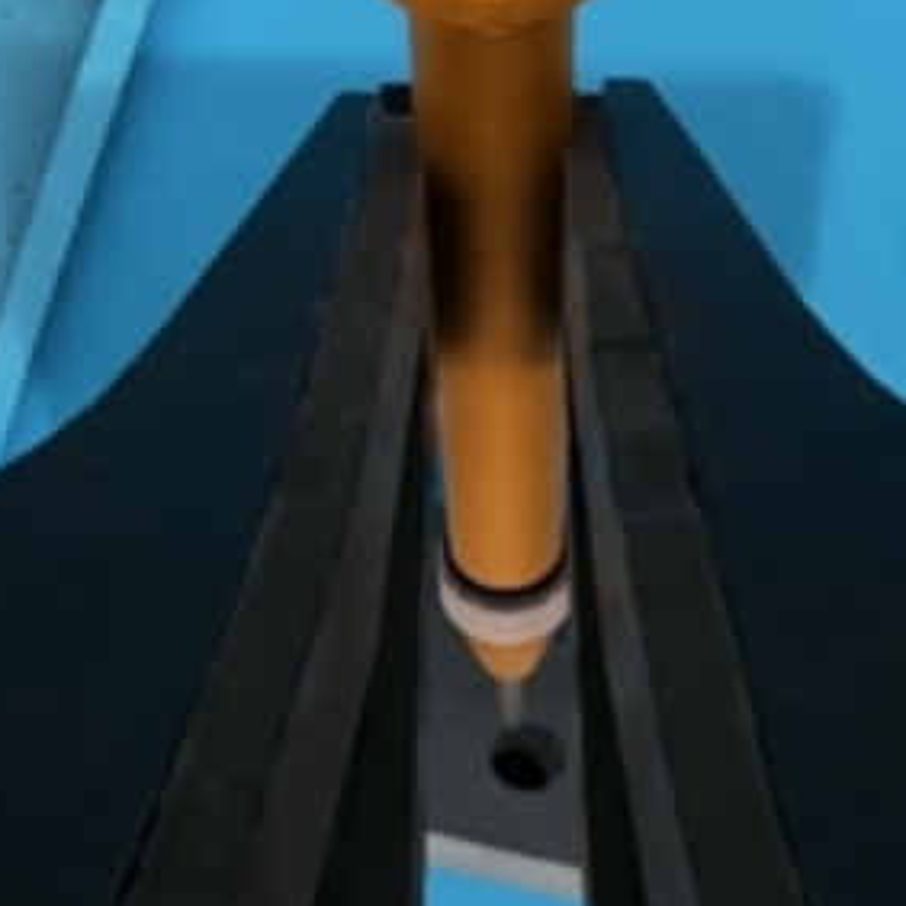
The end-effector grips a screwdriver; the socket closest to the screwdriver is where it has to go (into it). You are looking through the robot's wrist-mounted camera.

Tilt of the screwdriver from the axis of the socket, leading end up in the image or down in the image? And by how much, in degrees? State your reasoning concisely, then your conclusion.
Leading end at (512, 723)
50 mm back along its center line: (504, 502)
If it were straight, that would be at (568, 617)
The difference has a component of 116.1 px up in the image
At about 13.02 px/mm, that's 116.1 / 13.02 = 8.9 mm
Its back end leans asin(8.9 / 50) = 10° that way, so its leading end points down in the image
Answer: down, 10 degrees

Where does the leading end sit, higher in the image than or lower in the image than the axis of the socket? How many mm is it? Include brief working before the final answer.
Leading end at (512, 723), socket at (528, 756)
Gap along the axis ≈ 4.7 mm
Pushed straight in, it lands at (508, 730)
Its miss has a component of 26.0 px up in the image
Scale that way ≈ 9.39 px/mm
Offset = 26.0 / 9.39 = 2.8 mm
Answer: higher, 2.8 mm

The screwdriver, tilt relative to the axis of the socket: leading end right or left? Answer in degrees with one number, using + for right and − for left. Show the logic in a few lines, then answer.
Leading end at (512, 723)
50 mm back along its center line: (504, 502)
If it were straight, that would be at (568, 617)
The difference has a component of 63.1 px left
At about 14.44 px/mm, that's 63.1 / 14.44 = 4.4 mm
Its back end leans asin(4.4 / 50) = 5° that way, so its leading end points right
Answer: +5

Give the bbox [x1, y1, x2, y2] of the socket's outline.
[489, 722, 566, 791]

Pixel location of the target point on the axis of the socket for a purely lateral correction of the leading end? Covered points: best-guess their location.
(532, 750)
